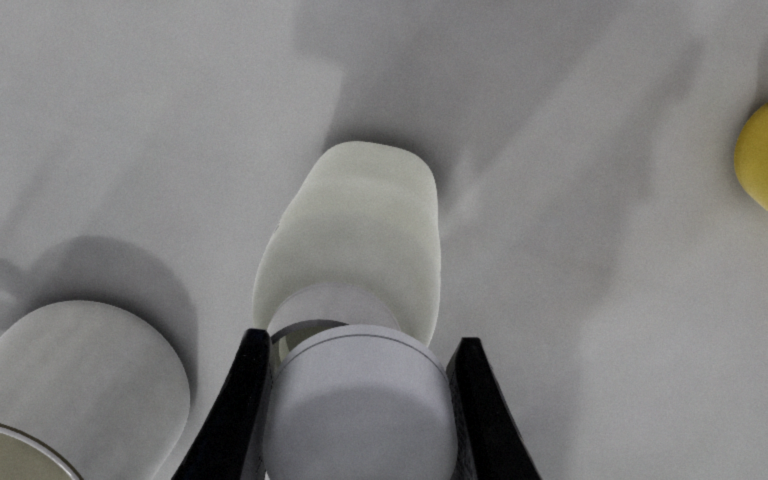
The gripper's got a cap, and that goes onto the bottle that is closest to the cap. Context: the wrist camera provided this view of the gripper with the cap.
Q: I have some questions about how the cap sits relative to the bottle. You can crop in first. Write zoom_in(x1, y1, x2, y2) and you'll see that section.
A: zoom_in(170, 140, 510, 480)
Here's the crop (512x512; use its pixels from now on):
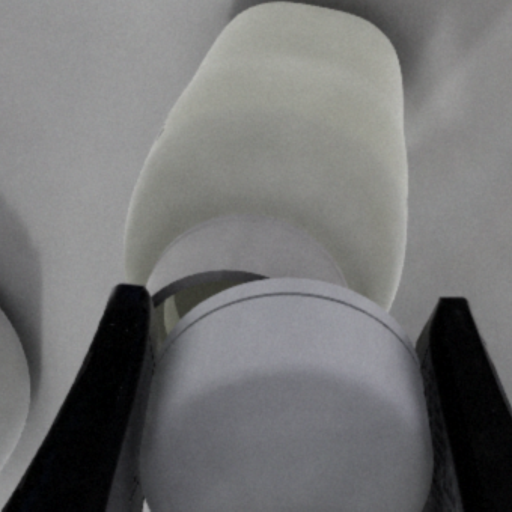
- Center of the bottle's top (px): [232, 370]
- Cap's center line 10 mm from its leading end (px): [287, 439]
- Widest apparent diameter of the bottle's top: 224 px
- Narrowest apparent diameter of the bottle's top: 191 px
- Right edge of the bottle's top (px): [343, 392]
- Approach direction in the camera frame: [0.06, -0.35, 0.94]
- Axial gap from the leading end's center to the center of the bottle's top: 4.5 mm
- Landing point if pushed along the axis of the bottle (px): [290, 374]
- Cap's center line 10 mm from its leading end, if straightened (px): [281, 433]
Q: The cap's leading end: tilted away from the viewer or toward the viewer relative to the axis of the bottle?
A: Toward
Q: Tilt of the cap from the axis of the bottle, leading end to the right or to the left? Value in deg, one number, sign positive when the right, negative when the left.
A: -6
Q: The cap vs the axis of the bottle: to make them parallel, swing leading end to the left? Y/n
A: No
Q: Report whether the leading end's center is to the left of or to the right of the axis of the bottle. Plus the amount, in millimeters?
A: Right, 8.5 mm
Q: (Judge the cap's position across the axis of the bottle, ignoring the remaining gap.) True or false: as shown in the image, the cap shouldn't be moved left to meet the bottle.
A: False
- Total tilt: 8°
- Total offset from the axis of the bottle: 8.6 mm
